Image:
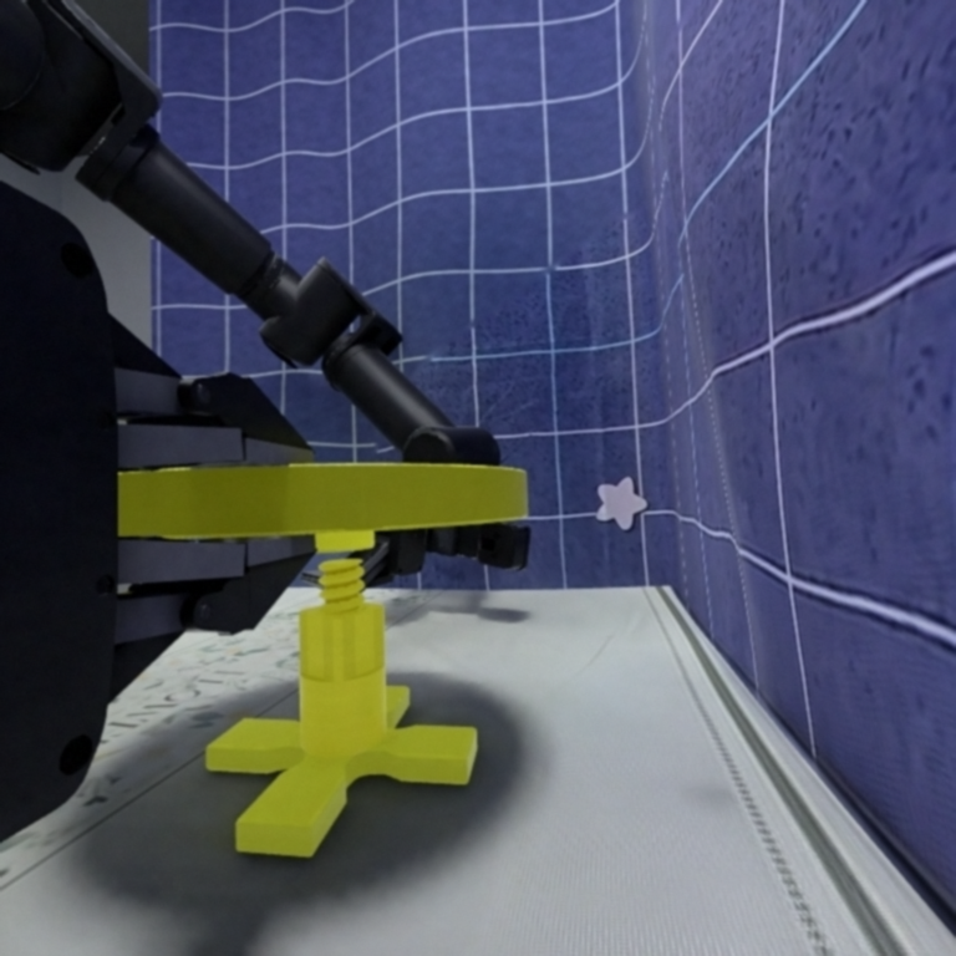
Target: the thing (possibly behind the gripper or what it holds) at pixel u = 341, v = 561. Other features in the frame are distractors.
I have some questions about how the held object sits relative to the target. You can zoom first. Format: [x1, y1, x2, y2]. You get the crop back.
[250, 450, 410, 610]
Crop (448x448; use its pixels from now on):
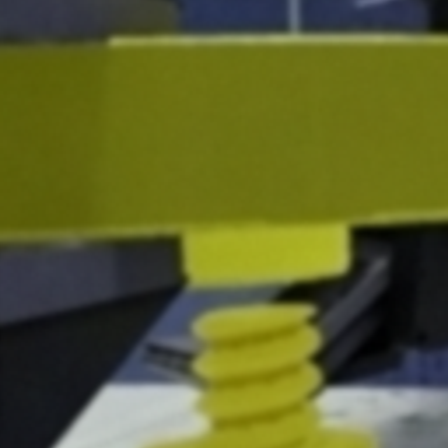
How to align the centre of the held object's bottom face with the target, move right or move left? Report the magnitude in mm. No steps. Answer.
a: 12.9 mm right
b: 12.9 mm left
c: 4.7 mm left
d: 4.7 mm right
d
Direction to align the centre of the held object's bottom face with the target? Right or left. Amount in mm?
4.7 mm right
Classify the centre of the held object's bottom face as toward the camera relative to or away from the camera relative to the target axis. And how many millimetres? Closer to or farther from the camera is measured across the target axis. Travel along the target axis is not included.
Can't tell exactly from this view: probably between 21.0 mm toward and 1.0 mm toward. A closer look or another angle would help.
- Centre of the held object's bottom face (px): [228, 276]
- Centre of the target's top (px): [256, 312]
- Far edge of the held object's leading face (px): [228, 266]
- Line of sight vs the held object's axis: 85°
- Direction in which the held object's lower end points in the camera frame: [0.03, 1.00, -0.05]
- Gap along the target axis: 7.2 mm
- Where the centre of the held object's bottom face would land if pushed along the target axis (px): [228, 317]
